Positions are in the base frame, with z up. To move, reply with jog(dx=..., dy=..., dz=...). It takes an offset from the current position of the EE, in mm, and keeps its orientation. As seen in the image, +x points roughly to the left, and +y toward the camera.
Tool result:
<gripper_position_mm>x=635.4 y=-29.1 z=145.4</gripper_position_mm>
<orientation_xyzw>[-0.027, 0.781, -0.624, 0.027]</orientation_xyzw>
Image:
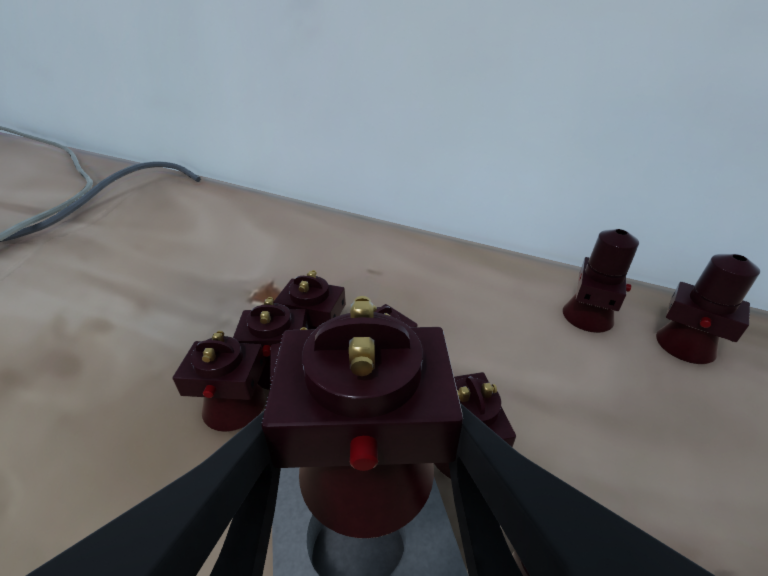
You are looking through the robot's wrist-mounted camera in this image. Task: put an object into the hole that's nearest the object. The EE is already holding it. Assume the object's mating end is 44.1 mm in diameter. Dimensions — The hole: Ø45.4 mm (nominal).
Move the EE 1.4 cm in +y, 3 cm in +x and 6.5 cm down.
jog(dx=30.0, dy=14.0, dz=-65.0)
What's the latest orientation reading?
[-0.027, 0.781, -0.624, 0.027]
